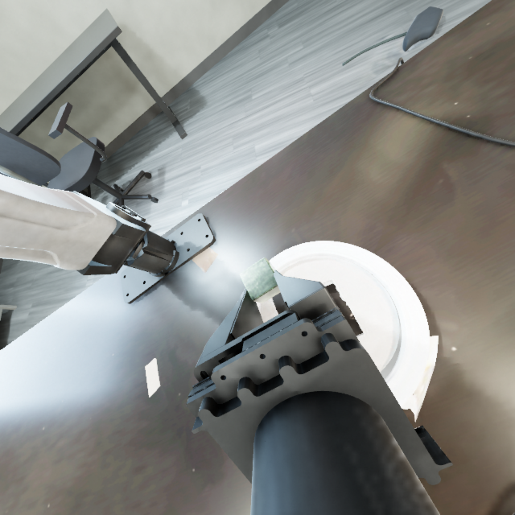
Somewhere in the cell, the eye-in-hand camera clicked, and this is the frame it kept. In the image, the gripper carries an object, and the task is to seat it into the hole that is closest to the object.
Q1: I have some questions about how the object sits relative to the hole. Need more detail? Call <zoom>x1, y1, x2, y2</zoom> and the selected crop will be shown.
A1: <zoom>220, 230, 330, 340</zoom>
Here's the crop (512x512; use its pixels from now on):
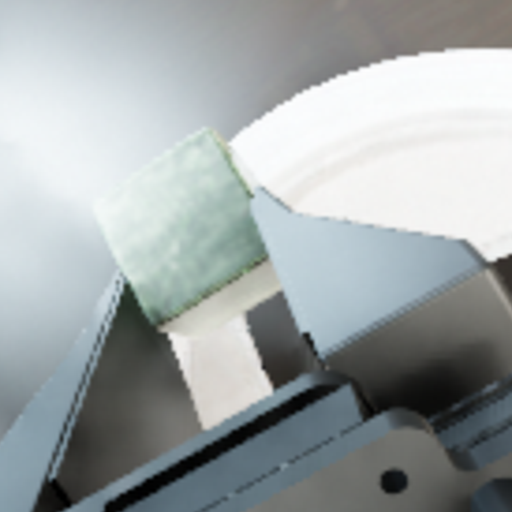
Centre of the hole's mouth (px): [309, 303]
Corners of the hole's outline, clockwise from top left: [221, 274], [344, 212], [406, 335], [273, 397]
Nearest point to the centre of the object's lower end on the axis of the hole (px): [269, 275]
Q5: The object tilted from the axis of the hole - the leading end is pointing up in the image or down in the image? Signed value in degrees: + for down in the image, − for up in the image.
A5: -1.9
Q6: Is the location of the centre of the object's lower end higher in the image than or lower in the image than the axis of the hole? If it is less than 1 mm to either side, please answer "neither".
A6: Higher
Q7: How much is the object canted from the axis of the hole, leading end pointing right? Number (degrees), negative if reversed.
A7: -1.7
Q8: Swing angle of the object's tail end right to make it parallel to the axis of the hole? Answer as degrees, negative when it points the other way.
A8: -1.7
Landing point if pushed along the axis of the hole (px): [269, 280]
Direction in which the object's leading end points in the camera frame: [0.32, 0.29, 0.90]
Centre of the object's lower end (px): [222, 249]
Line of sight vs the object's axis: 18.5 degrees
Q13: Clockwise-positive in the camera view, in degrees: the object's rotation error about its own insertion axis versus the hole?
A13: -6.3°
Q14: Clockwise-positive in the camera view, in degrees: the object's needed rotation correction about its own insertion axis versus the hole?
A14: 6.3°
